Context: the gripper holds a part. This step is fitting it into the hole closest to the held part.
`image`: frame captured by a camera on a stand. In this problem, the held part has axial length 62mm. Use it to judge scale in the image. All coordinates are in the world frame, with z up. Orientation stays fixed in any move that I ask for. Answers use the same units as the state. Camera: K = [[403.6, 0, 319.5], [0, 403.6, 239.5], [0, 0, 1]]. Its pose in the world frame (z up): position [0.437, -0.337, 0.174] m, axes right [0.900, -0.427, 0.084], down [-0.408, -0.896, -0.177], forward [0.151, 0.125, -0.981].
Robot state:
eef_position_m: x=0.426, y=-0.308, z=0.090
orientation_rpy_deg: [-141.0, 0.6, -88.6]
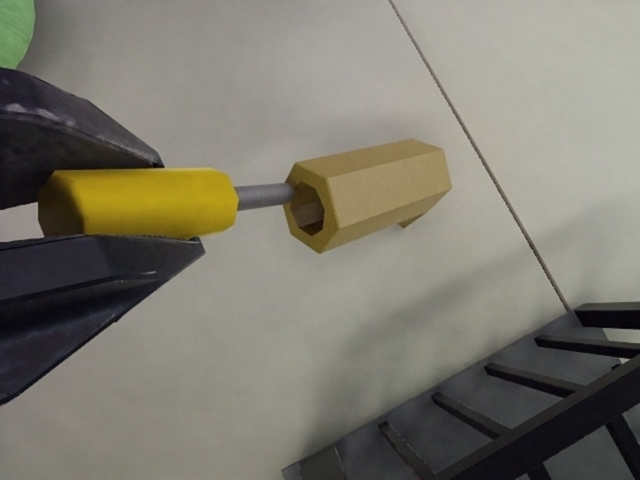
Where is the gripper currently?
x=0.426, y=-0.308, z=0.090

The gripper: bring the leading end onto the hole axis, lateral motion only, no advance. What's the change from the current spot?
x=0.000, y=-0.006, z=0.000
